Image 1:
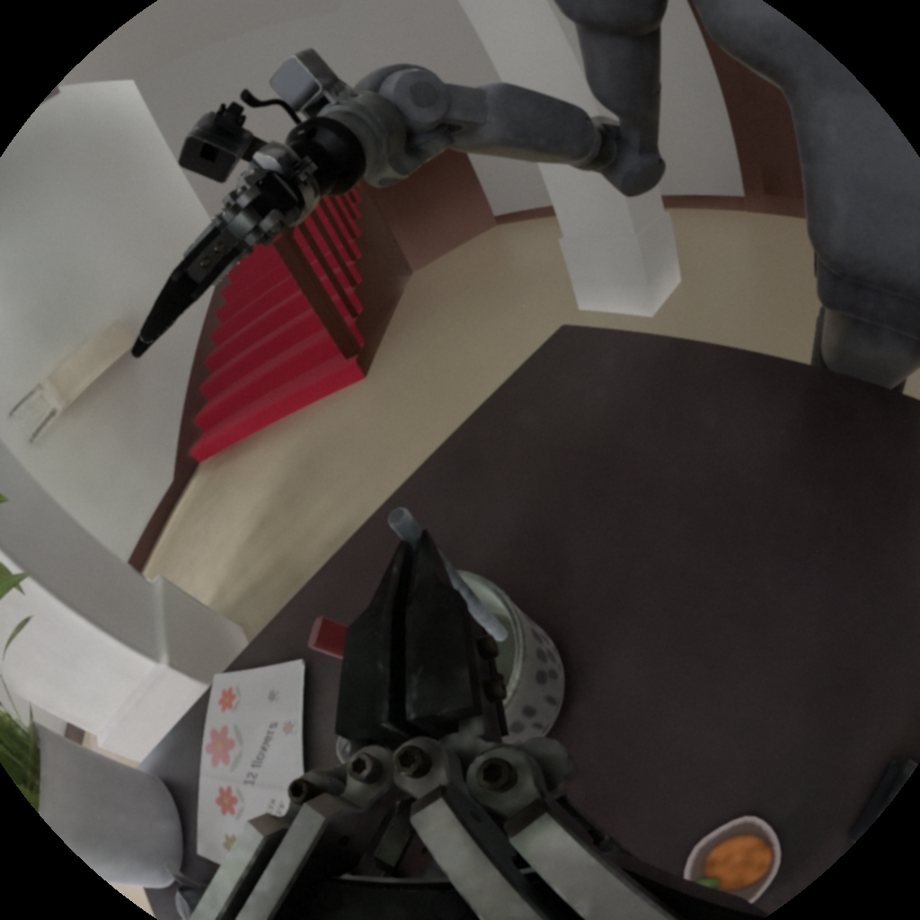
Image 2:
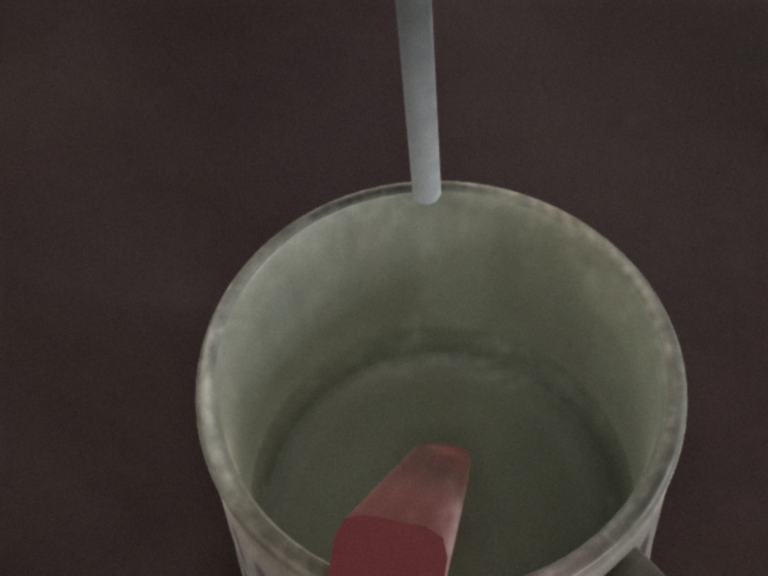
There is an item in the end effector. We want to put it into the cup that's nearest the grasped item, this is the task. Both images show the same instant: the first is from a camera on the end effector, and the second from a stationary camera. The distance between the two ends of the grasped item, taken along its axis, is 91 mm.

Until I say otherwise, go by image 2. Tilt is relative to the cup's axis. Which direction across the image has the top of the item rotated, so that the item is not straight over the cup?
Left
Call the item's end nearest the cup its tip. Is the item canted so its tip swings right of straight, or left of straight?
Right
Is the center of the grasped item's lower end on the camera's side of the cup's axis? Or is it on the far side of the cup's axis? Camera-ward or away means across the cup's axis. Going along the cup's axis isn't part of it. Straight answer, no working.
far side
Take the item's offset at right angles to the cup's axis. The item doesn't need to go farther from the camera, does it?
No, it doesn't.
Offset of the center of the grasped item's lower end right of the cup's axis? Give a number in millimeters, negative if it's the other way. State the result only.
-1.4
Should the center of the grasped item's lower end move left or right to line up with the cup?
right
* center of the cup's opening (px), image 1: (426, 654)
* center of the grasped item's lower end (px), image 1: (501, 635)
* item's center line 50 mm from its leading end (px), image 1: (456, 585)
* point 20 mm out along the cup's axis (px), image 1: (406, 641)
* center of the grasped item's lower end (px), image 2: (426, 195)
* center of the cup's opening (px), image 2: (437, 360)
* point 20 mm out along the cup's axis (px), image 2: (436, 304)
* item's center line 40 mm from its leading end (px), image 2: (417, 53)
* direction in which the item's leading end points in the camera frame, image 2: [0.09, 0.56, 0.82]
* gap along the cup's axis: 4.4 mm
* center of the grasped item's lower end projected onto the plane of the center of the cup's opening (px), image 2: (427, 207)
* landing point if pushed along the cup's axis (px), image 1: (504, 638)
